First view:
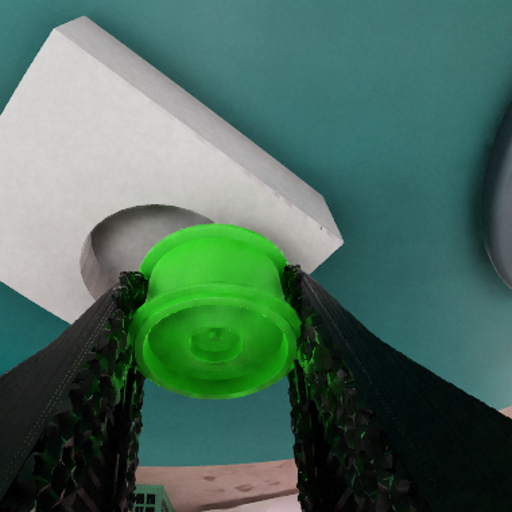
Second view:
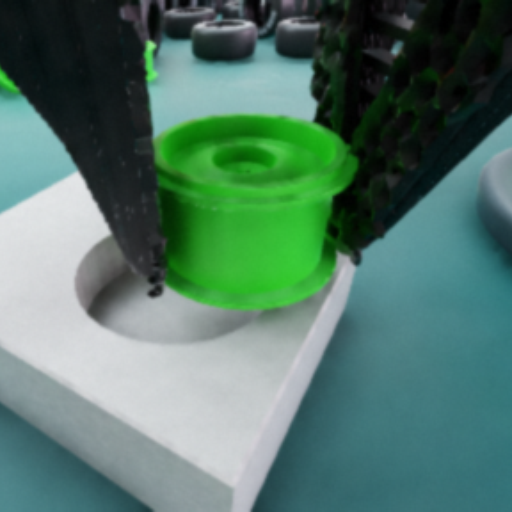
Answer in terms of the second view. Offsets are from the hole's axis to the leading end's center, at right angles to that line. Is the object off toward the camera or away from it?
away

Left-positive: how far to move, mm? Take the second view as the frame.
12 mm

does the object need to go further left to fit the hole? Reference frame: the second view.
yes

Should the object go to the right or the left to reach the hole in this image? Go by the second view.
The left
